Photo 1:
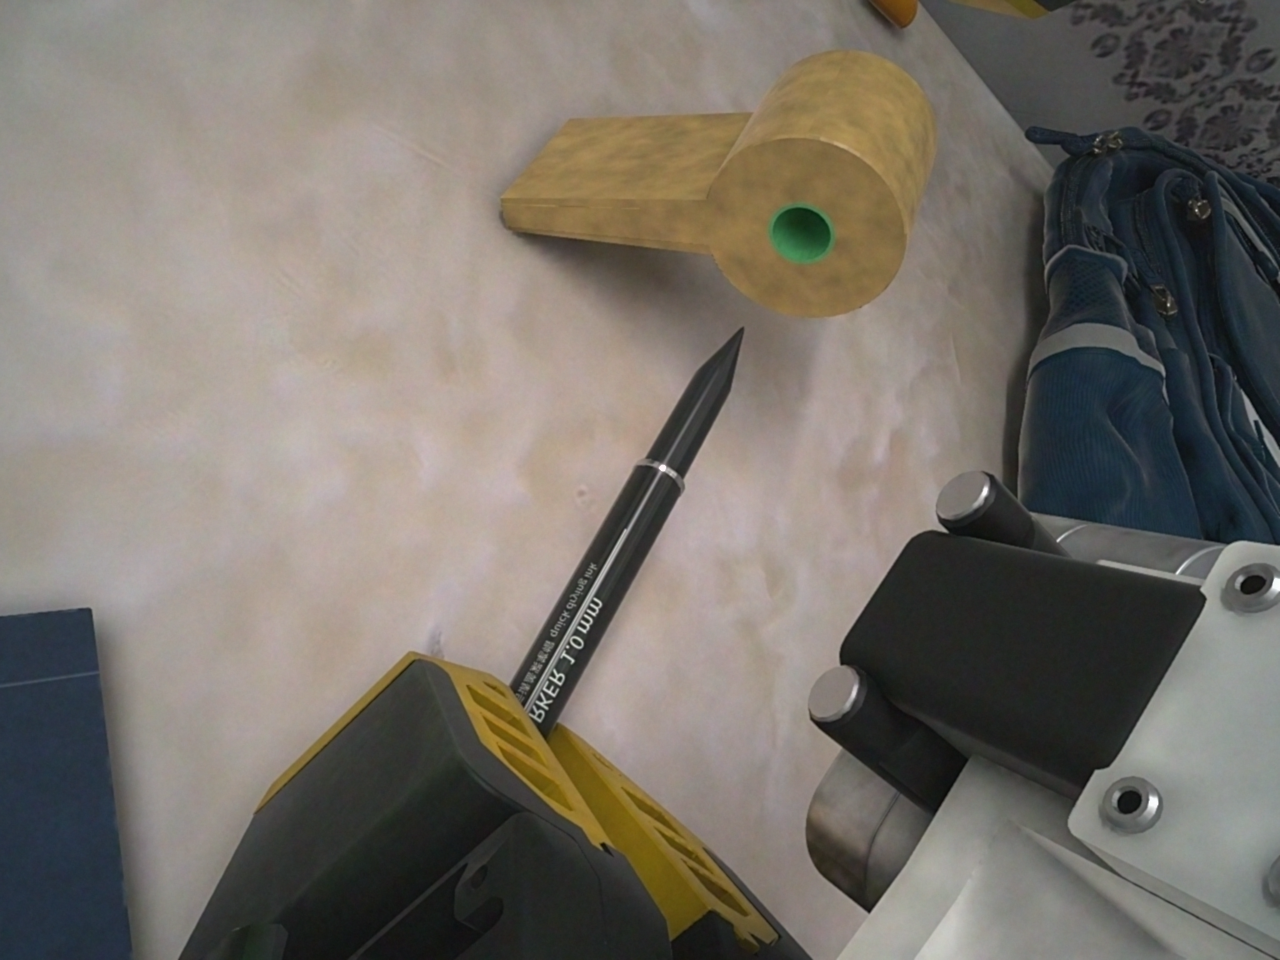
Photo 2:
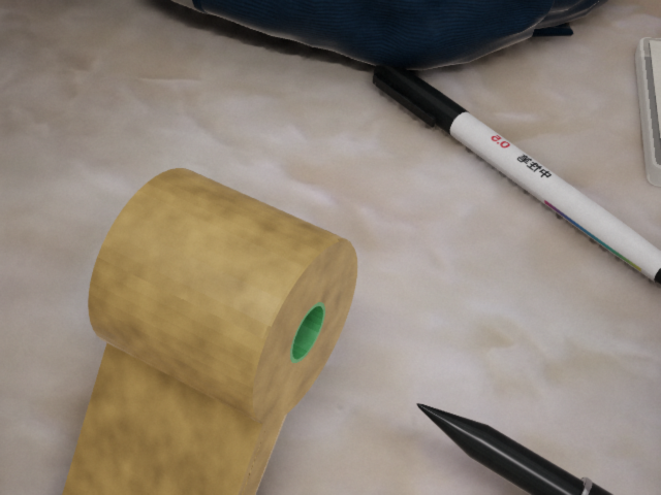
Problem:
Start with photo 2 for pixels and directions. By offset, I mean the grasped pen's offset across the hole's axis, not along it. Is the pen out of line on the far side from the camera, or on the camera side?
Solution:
On the far side from the camera, 7 mm.

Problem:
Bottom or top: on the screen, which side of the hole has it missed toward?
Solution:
bottom

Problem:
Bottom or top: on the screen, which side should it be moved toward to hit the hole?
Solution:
top

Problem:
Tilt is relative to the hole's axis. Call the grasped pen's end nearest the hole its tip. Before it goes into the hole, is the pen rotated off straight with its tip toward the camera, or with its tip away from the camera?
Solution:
It's rotated with its tip toward the camera.

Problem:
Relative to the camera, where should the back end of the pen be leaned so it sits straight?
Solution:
Toward the camera

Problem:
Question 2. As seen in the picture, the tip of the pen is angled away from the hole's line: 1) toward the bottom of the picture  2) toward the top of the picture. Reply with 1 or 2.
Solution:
2
